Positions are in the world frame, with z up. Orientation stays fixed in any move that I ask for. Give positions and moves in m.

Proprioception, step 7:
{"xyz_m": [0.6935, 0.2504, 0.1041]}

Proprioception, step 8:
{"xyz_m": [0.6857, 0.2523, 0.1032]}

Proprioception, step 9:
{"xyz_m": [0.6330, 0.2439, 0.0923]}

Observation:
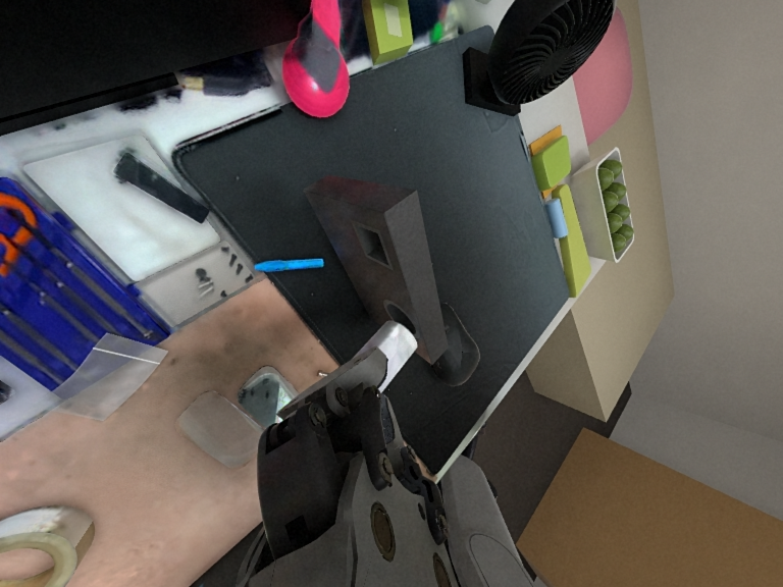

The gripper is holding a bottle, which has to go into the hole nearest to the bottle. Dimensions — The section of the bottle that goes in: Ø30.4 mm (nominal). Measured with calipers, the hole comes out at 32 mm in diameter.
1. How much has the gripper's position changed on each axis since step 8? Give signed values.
[-0.0527, -0.0084, -0.0109]
